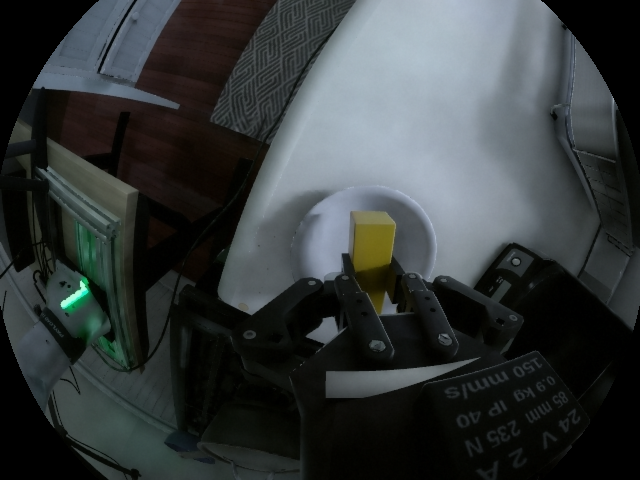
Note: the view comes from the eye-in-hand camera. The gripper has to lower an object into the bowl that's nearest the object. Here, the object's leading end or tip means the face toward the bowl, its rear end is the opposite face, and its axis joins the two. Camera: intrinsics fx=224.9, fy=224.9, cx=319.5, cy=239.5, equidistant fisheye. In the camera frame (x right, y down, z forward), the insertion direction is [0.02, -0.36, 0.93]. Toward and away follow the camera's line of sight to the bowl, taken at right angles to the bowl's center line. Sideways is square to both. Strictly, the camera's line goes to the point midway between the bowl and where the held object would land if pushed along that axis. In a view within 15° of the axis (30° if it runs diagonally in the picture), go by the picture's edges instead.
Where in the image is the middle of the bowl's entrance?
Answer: (367, 262)
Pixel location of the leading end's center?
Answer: (364, 260)
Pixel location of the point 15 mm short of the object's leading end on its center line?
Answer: (367, 270)
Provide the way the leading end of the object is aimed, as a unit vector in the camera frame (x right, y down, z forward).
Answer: [0.01, -0.40, 0.92]
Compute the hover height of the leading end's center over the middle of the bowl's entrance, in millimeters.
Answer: 19.5 mm
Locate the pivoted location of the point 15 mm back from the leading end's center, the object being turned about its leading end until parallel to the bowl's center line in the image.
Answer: (367, 269)
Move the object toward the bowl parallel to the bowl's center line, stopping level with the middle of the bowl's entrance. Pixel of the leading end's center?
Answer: (360, 250)
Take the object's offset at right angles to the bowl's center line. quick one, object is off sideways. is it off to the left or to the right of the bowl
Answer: to the left
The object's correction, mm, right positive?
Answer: 2.0 mm
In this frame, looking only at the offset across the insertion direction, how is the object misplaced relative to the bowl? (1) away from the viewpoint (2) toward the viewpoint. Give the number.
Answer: 2
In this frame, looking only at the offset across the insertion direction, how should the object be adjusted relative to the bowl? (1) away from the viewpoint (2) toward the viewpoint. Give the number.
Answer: 1
